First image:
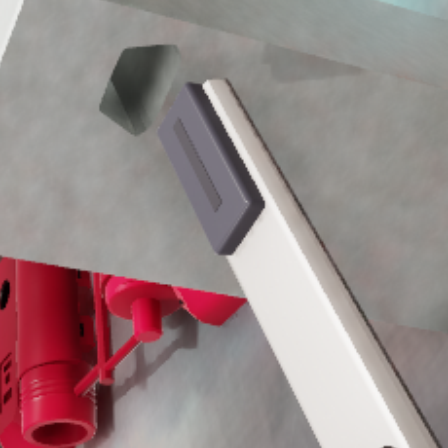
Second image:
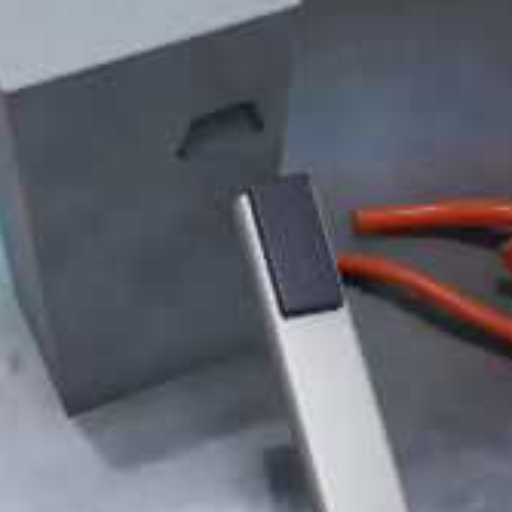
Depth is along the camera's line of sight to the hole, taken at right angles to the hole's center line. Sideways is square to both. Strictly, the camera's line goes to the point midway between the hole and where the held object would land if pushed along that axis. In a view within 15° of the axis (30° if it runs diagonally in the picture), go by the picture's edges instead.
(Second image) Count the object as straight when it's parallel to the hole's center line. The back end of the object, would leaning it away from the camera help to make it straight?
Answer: No
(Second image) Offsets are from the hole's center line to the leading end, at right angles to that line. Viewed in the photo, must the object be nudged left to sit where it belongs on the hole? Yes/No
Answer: Yes
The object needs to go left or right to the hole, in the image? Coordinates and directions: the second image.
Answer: Left
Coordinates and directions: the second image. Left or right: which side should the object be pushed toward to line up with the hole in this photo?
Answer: left
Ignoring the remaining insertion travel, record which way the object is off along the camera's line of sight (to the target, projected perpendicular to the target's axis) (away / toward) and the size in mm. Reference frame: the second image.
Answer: Away, 5.4 mm
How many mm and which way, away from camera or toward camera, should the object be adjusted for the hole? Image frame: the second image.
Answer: 5.4 mm toward the camera.
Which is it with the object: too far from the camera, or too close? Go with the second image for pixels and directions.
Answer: Too far from the camera, 5.4 mm.
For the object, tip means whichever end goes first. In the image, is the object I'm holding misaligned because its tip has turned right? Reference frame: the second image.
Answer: Yes
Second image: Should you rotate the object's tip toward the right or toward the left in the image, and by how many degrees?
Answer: Toward the left, 13.4°
